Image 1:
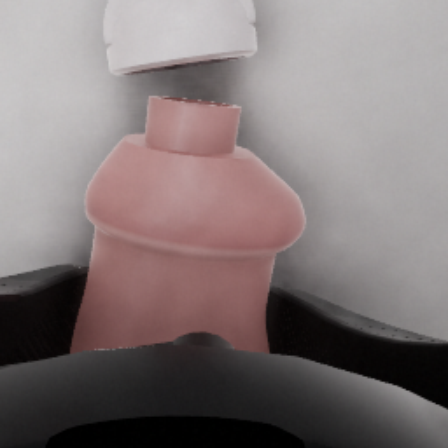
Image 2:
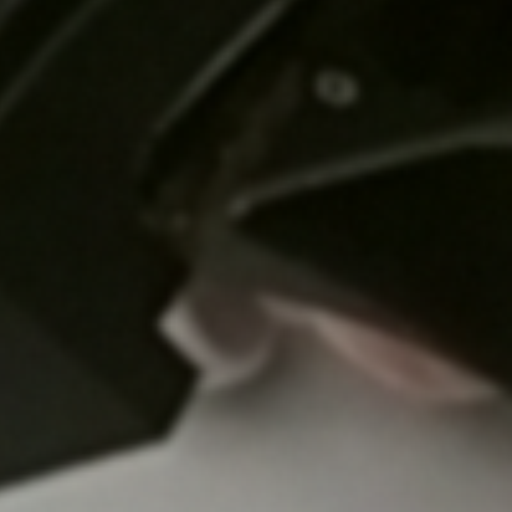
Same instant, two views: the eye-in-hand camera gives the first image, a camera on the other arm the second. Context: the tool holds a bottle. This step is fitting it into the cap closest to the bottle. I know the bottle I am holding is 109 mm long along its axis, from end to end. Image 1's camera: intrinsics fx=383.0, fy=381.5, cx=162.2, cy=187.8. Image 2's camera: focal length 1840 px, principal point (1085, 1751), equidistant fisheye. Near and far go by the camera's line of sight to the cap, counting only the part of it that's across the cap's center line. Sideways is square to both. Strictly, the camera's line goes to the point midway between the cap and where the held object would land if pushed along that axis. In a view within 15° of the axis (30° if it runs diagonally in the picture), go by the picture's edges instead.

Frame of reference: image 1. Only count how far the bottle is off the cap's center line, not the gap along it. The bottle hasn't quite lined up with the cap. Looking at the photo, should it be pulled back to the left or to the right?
It should be pulled back to the left.
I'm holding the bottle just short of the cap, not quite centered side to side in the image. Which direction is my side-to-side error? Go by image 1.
Rightward.
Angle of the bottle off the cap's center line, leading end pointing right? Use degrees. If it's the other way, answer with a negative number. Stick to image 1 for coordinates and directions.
14
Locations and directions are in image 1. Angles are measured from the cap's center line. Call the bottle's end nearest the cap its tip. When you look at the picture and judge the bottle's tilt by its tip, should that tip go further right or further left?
The tip should go further left.
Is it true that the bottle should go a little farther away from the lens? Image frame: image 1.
No
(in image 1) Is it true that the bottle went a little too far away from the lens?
Yes
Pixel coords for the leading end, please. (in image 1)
(194, 101)
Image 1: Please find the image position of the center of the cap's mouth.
(182, 66)
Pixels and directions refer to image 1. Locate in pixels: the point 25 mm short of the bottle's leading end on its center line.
(179, 215)
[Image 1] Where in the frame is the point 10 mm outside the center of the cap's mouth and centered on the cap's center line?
(188, 116)
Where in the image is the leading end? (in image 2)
(296, 237)
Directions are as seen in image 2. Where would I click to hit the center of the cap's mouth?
(226, 255)
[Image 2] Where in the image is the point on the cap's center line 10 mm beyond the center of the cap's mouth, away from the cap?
(313, 231)
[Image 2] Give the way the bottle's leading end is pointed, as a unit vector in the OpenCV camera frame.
[-0.97, -0.22, 0.05]
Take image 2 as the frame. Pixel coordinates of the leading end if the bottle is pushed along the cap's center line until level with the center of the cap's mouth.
(234, 254)
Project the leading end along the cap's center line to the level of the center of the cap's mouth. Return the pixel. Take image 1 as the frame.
(190, 65)
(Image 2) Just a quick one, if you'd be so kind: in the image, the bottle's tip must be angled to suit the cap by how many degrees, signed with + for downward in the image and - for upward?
+8°
